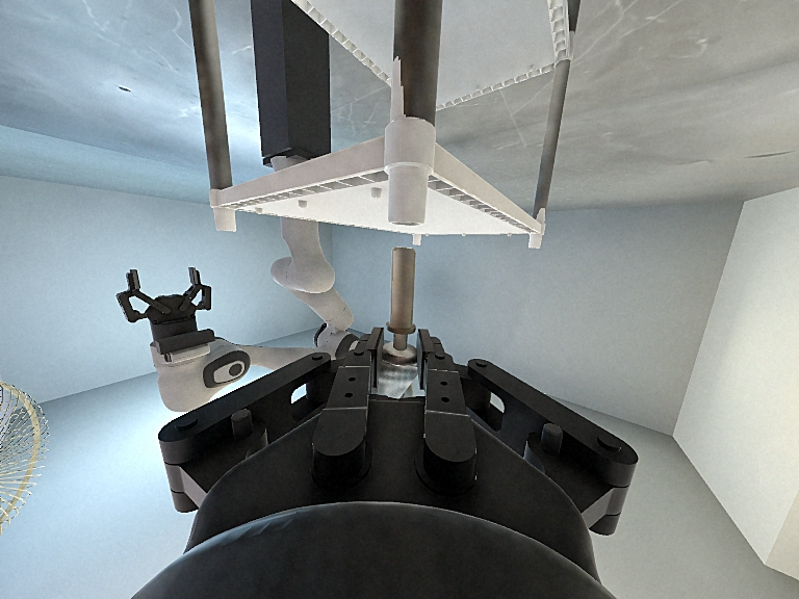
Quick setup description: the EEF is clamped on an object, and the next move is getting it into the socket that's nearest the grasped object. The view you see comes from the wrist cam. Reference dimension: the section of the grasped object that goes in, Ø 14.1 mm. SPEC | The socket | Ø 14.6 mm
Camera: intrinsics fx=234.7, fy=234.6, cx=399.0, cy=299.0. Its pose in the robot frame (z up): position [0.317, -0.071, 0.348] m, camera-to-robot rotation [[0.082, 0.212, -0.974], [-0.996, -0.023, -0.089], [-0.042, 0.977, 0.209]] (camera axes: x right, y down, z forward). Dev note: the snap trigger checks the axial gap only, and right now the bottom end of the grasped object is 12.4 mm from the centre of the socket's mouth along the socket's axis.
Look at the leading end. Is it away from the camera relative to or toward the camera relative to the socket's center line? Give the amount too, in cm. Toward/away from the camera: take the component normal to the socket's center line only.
Unclear from this view: probably between 0.9 cm toward and 1.3 cm away. I'd look again from closer, or from another side.
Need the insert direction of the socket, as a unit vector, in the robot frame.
[0.00, 0.00, -1.00]
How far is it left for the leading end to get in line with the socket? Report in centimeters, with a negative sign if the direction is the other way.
-0.1
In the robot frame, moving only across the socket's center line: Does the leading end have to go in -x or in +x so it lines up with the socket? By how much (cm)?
Unclear from this view: probably between 0.5 cm -x and 1.1 cm +x. A closer look or another angle would help.
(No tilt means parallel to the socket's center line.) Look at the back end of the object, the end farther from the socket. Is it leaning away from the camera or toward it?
Away
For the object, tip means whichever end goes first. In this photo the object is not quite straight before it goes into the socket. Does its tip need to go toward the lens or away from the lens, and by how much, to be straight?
Away from the lens, 6°
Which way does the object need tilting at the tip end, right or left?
Left
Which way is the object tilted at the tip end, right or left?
Right
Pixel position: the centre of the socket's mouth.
(406, 223)
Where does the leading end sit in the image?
(403, 246)
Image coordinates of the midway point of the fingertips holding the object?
(400, 345)
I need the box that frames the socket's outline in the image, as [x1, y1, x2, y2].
[392, 222, 420, 225]
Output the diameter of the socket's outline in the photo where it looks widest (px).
28 px
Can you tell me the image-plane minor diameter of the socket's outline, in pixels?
3 px
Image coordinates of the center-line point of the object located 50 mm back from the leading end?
(398, 327)
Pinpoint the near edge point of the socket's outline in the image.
(406, 222)
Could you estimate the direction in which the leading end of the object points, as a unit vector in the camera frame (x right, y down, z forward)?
[0.07, -0.95, -0.31]
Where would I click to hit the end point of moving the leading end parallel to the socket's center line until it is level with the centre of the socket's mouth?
(405, 223)
